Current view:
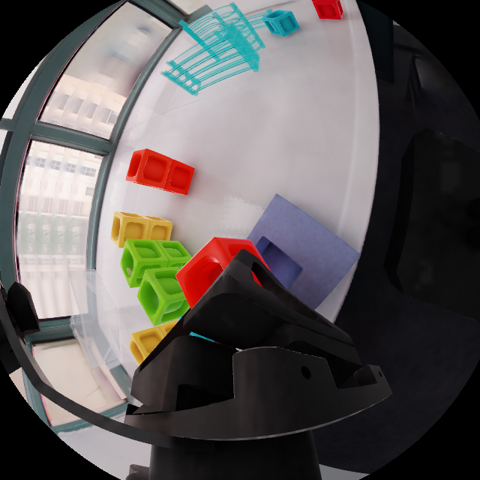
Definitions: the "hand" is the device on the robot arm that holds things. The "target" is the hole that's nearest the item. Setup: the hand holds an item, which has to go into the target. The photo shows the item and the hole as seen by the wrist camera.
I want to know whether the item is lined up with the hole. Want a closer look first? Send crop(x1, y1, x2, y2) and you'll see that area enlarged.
crop(180, 180, 340, 340)
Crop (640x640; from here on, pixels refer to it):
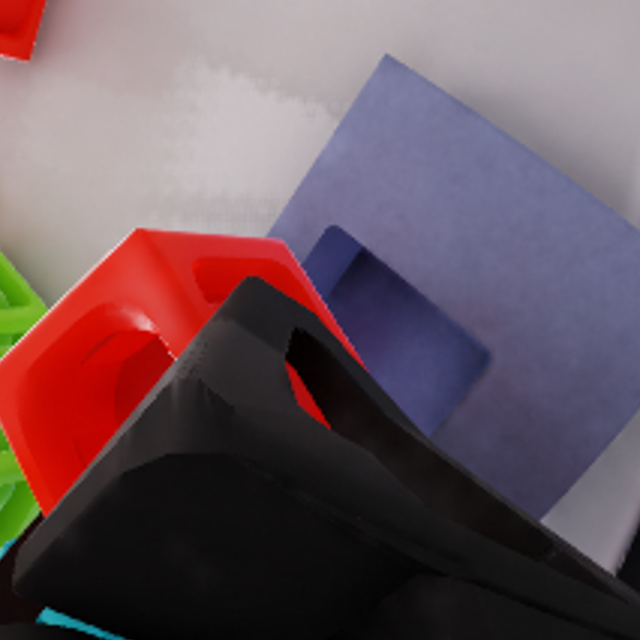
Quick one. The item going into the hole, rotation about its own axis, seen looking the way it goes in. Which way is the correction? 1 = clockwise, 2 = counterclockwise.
2
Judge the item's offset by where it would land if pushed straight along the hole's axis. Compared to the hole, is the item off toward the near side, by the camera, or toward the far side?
Toward the far side, 8.6 mm.
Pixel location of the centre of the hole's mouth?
(349, 368)
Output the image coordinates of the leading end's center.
(260, 394)
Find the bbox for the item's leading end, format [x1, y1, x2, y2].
[135, 235, 411, 538]
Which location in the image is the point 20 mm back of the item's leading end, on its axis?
(202, 410)
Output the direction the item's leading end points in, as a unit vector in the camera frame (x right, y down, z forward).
[0.52, 0.04, 0.86]
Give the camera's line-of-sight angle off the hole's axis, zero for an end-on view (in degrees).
25
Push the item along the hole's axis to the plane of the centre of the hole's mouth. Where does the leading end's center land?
(315, 378)
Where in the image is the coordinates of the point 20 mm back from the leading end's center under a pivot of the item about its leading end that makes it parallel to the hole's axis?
(200, 410)
